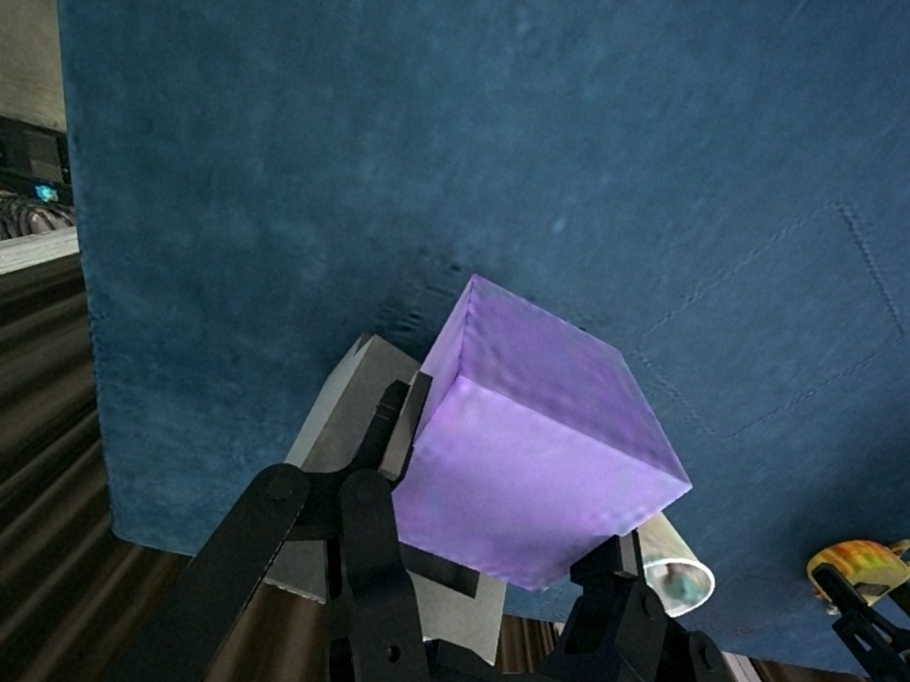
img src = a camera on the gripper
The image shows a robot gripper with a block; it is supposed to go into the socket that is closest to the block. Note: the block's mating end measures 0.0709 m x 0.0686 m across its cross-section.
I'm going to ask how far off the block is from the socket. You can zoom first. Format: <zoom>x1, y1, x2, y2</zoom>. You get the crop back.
<zoom>130, 152, 660, 682</zoom>
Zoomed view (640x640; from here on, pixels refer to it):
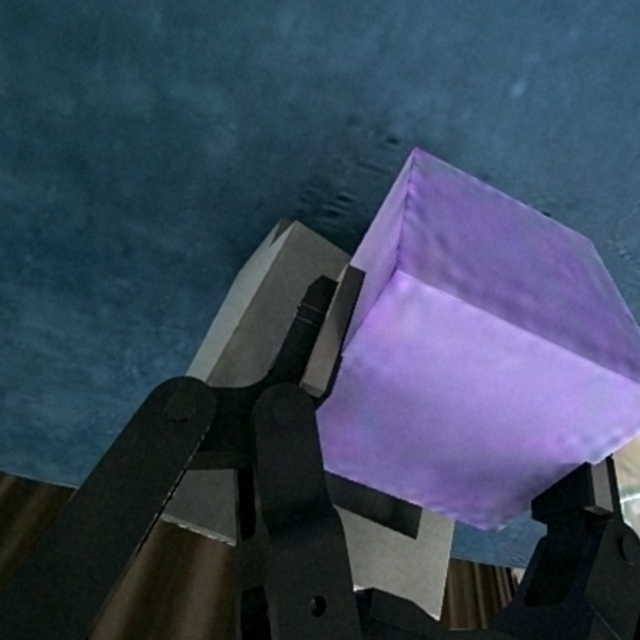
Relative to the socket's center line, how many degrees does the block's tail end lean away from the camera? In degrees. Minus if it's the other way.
1
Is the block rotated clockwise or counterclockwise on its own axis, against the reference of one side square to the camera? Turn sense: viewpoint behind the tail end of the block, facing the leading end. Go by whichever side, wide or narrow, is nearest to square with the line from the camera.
Counterclockwise
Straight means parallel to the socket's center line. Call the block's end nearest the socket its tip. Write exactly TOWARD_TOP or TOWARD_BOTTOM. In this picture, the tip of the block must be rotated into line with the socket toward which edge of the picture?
TOWARD_TOP
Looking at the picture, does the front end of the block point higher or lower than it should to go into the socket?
lower
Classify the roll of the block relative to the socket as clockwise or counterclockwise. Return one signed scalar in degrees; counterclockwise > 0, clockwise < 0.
-1
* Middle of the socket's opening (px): [366, 405]
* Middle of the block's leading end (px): [400, 396]
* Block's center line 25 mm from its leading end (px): [435, 354]
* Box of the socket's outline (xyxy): [242, 285, 450, 540]
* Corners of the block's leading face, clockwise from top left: [331, 294], [479, 361], [494, 536], [276, 452]
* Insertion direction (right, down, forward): [-0.57, 0.41, 0.71]
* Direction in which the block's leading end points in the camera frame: [-0.45, 0.74, 0.50]
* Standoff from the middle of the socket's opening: 24 mm
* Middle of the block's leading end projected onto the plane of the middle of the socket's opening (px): [365, 405]
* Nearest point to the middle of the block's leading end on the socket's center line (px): [402, 396]
